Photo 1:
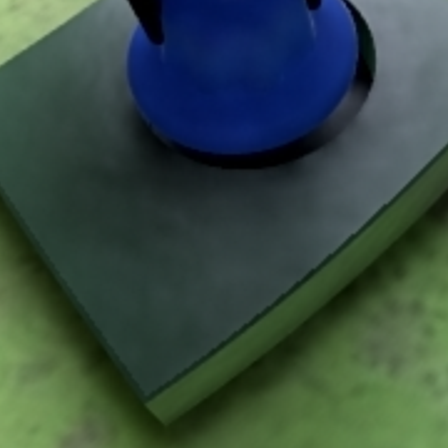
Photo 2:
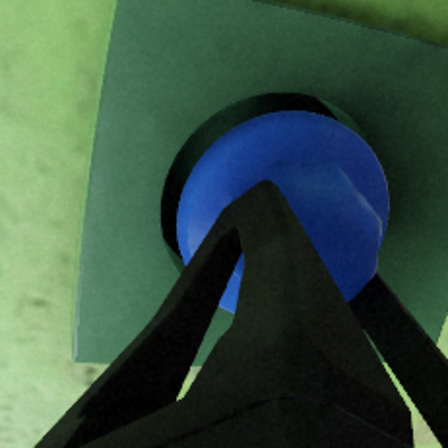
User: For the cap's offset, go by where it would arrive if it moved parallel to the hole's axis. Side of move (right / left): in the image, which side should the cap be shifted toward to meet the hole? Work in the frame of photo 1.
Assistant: Right

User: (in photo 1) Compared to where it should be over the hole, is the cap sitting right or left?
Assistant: left
